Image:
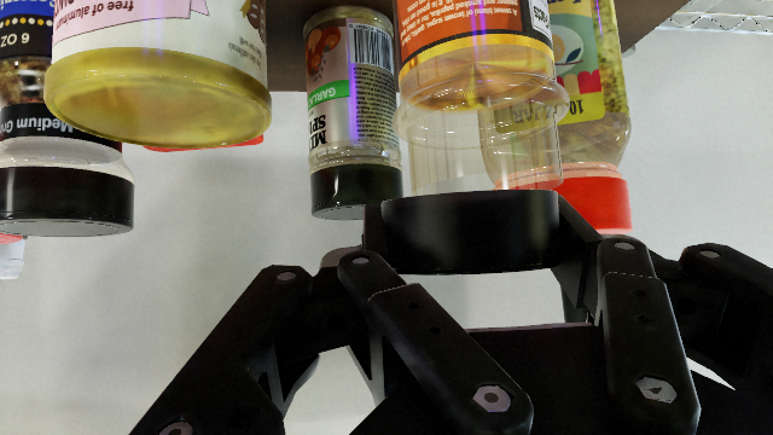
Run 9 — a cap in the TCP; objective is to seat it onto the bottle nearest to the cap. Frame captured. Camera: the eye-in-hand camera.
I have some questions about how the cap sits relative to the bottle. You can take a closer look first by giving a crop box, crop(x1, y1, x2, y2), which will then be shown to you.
crop(300, 0, 640, 340)
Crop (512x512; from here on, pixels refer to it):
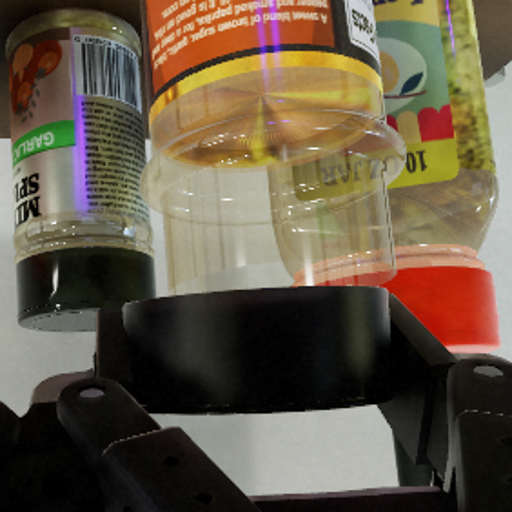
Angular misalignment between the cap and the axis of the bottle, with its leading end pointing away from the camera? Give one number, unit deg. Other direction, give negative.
-7
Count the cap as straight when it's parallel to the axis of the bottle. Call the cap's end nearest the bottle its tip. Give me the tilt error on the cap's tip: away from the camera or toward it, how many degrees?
Toward the camera, 7°
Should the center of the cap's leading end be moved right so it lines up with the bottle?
Yes
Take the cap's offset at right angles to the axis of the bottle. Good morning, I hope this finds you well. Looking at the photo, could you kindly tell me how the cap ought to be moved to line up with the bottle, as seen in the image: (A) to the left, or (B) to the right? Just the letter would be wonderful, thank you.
B
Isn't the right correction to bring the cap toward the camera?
Yes
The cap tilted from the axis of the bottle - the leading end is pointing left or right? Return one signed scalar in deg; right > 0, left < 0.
2
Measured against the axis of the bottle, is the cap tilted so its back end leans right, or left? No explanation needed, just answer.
Left
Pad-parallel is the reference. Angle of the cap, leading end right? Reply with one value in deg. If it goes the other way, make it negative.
0
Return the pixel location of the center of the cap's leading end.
(251, 299)
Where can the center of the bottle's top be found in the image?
(270, 192)
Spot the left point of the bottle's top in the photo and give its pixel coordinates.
(147, 207)
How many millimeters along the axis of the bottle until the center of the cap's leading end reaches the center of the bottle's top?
21.7 mm
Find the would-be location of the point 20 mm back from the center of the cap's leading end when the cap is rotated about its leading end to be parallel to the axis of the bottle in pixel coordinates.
(259, 392)
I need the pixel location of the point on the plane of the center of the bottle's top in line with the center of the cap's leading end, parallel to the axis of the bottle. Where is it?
(242, 202)
